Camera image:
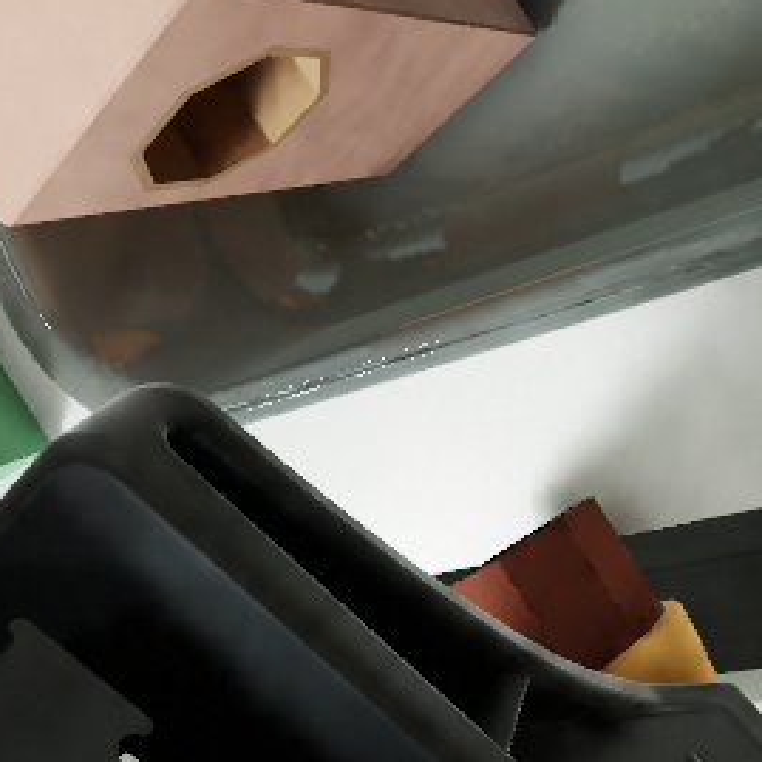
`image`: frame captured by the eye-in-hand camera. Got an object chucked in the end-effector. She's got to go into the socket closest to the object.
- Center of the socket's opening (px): [236, 122]
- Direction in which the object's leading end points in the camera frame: [-0.56, -0.83, 0.02]
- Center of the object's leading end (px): [512, 543]

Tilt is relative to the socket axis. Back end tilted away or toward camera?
toward

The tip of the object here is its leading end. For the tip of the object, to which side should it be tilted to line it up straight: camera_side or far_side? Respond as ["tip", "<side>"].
["tip", "camera_side"]
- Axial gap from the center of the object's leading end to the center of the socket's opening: 82 mm
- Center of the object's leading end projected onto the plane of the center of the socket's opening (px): [227, 129]
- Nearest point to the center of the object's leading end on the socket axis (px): [521, 537]

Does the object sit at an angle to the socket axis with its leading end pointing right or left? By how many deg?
Right, 1°
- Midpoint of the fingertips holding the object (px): [661, 748]
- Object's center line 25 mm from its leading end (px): [594, 665]

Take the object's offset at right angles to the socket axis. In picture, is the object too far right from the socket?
No

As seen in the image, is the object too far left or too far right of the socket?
Too far left
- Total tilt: 7°
